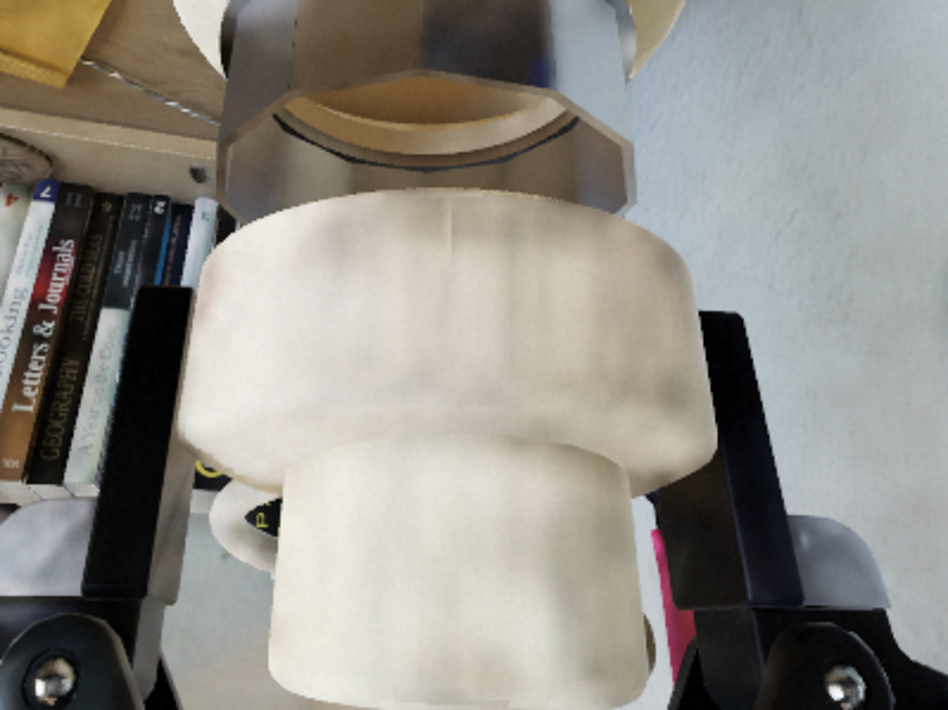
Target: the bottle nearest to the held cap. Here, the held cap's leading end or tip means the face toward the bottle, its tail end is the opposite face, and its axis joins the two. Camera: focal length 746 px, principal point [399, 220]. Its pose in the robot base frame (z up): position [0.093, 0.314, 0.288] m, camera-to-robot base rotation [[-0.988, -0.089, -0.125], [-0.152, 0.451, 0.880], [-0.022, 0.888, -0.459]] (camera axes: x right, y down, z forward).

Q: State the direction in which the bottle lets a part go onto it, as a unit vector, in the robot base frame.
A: [0.00, 0.00, -1.00]

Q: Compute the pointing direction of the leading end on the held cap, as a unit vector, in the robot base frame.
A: [-0.01, -0.02, -1.00]

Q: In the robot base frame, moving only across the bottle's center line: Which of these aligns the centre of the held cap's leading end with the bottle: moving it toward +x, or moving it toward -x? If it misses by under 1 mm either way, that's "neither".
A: +x

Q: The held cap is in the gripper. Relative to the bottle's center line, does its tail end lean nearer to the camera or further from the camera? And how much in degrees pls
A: 1° further

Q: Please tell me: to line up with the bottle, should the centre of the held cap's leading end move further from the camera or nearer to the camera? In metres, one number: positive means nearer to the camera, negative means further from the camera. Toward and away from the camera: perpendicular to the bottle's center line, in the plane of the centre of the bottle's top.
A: 0.005
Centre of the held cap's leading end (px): [442, 298]
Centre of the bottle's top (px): [422, 201]
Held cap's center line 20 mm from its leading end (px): [441, 435]
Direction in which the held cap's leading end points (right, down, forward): [0.03, -0.90, 0.44]
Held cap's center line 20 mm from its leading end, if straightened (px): [442, 434]
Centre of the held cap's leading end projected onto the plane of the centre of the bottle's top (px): [441, 217]
